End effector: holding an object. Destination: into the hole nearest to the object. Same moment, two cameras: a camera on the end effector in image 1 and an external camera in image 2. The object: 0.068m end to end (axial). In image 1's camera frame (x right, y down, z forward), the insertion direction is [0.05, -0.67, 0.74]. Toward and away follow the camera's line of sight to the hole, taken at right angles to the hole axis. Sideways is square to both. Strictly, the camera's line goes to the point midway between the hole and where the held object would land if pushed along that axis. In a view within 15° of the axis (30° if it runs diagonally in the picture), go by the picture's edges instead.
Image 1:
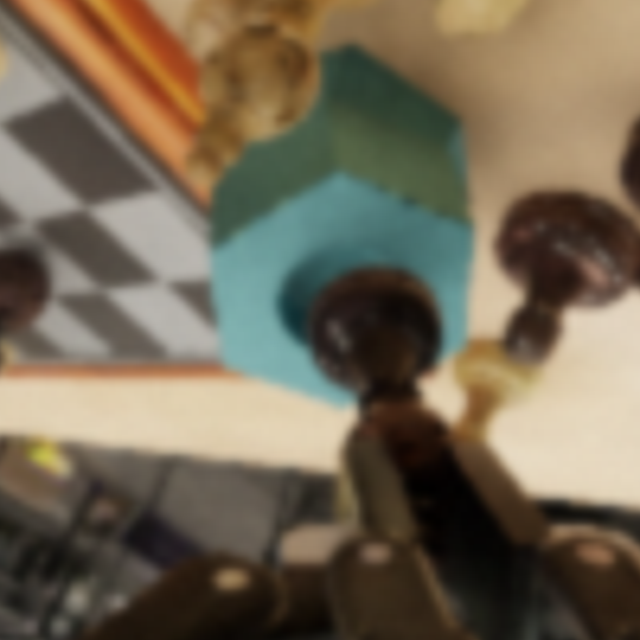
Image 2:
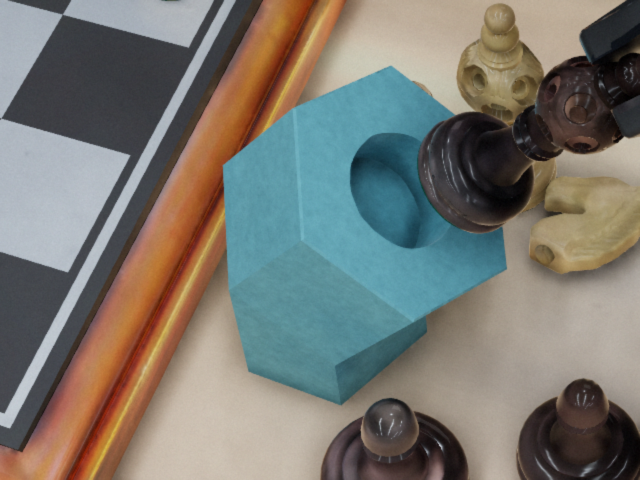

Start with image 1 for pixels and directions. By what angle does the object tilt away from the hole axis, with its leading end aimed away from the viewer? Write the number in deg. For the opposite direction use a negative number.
1
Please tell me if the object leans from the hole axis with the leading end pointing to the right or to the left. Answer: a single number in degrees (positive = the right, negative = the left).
-1
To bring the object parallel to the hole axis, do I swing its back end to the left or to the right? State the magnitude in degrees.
1° left
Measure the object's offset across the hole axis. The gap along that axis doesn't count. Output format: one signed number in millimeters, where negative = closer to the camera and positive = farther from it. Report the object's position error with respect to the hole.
-4.8
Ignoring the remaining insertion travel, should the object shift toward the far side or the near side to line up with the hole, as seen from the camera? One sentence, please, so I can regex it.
It should shift toward the far side.
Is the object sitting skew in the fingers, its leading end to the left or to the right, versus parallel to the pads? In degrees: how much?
1° right
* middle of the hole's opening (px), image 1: (341, 302)
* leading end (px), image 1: (371, 321)
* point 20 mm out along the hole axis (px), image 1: (348, 357)
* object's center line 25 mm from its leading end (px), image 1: (387, 396)
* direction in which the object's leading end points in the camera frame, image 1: [0.04, -0.65, 0.76]
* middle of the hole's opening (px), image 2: (403, 189)
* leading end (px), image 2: (465, 177)
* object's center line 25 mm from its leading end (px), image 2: (532, 136)
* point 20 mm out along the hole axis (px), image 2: (450, 157)
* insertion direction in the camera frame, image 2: [-0.49, 0.33, 0.80]
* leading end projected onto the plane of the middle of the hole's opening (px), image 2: (429, 200)
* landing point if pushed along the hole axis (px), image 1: (364, 280)
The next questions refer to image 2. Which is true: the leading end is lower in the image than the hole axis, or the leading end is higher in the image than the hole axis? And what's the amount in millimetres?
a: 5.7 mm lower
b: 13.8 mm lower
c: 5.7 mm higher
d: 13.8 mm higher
a
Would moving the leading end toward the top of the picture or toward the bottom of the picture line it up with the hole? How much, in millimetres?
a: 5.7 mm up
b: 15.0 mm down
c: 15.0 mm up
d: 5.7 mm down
a
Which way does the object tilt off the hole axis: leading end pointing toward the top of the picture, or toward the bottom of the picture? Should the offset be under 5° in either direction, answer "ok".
ok
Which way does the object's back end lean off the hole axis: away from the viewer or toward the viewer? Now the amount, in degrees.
1° away
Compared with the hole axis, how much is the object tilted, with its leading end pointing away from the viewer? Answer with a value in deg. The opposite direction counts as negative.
-1
